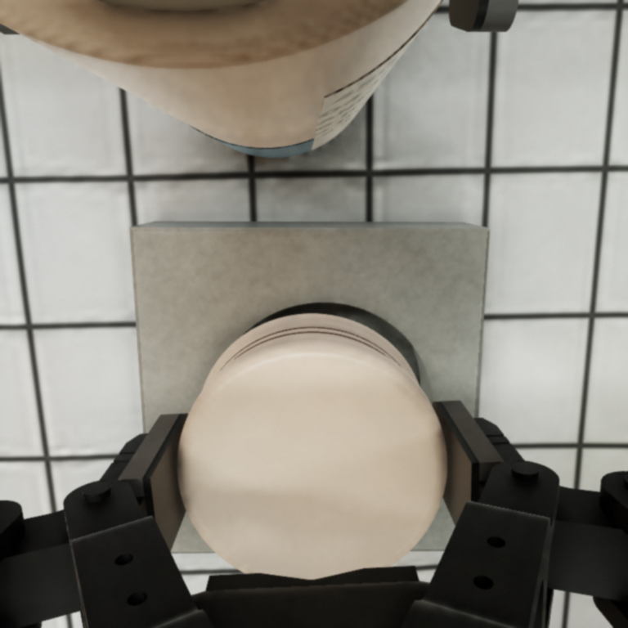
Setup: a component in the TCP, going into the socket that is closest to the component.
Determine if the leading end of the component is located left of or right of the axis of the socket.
left

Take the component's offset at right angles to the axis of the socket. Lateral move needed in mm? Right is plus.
3.4 mm

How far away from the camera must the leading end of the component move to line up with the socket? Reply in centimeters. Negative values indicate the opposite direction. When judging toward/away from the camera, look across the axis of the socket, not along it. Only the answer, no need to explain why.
-0.04

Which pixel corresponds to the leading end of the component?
(311, 422)

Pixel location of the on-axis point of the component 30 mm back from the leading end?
(312, 475)

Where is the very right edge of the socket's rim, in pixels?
(432, 403)

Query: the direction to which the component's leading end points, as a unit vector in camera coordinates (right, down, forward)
[-0.01, -0.23, 0.97]

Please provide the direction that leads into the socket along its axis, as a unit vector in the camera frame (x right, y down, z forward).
[-0.02, -0.22, 0.98]

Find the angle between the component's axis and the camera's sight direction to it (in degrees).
24°

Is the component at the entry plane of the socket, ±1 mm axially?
no

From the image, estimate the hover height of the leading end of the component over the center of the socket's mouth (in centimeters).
0.73 cm

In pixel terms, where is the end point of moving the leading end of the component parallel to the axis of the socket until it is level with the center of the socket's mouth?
(311, 412)

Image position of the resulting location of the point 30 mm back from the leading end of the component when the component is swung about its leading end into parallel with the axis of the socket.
(313, 474)

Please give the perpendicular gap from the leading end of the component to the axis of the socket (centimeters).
0.34 cm
